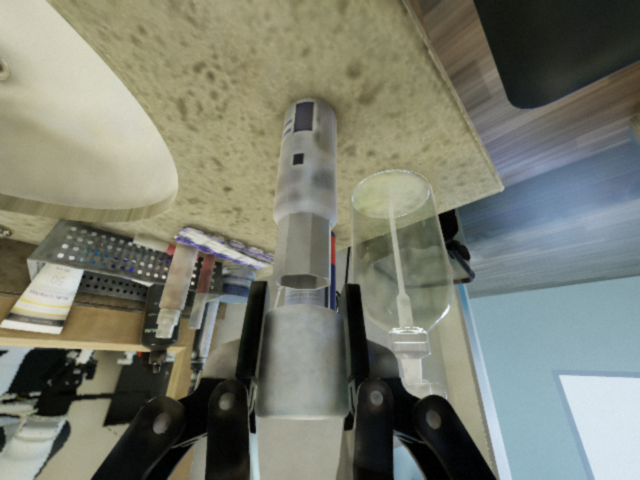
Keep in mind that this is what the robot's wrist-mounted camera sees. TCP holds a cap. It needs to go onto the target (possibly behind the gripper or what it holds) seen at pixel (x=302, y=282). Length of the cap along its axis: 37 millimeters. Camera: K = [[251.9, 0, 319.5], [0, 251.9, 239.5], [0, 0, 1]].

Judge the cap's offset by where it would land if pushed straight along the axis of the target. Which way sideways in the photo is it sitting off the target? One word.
right
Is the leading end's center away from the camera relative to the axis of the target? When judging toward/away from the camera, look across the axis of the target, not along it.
No
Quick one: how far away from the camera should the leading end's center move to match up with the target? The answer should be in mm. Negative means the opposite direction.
6
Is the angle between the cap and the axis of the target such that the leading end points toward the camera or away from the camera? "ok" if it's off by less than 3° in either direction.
Away
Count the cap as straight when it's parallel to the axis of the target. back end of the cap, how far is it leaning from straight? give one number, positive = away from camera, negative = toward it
-11°
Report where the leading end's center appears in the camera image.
(304, 318)
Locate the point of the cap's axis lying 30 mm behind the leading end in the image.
(301, 396)
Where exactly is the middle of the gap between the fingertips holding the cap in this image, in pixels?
(305, 290)
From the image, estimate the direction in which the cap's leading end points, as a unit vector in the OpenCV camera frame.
[0.00, -0.79, 0.61]
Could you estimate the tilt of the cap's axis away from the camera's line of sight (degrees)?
70°
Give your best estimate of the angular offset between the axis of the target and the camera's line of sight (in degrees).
74°
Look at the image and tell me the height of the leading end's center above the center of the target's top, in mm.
18 mm
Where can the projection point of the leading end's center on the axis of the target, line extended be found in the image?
(300, 320)
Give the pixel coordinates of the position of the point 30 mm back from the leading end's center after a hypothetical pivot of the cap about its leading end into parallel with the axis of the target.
(300, 396)
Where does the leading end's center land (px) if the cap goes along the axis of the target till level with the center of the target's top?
(306, 278)
